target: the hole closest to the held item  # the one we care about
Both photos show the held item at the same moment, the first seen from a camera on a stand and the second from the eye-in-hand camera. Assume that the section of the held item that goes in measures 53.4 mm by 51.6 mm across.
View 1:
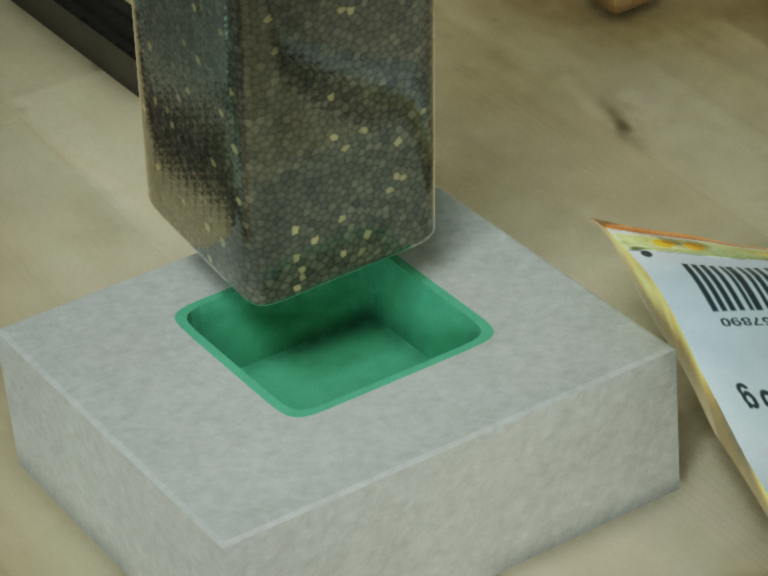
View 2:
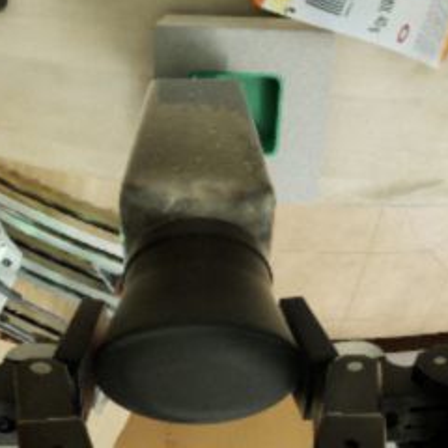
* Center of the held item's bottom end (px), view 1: (290, 220)
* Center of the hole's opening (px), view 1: (331, 323)
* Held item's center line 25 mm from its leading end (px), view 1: (286, 133)
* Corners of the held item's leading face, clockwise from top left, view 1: (142, 201), (322, 131), (441, 239), (256, 316)
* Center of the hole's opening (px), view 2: (233, 115)
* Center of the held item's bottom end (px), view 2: (195, 118)
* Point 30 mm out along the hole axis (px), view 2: (230, 136)
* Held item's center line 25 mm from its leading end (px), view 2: (195, 137)
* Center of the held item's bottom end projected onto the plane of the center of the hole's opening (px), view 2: (199, 108)
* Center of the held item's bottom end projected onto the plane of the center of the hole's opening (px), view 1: (297, 281)
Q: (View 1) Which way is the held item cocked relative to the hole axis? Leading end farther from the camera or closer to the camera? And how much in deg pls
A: 7 degrees farther
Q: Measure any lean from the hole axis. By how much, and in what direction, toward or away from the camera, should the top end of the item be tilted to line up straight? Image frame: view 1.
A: 7° away from the camera
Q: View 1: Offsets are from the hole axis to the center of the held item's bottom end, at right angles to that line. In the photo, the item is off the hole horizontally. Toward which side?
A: The left side
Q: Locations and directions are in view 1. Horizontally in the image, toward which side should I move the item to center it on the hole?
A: The right.
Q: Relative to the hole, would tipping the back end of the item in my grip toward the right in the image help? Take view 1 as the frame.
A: No
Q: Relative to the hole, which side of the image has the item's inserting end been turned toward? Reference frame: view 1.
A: Left
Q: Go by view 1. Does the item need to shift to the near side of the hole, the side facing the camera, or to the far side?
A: near
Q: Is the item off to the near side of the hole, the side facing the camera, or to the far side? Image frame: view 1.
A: far
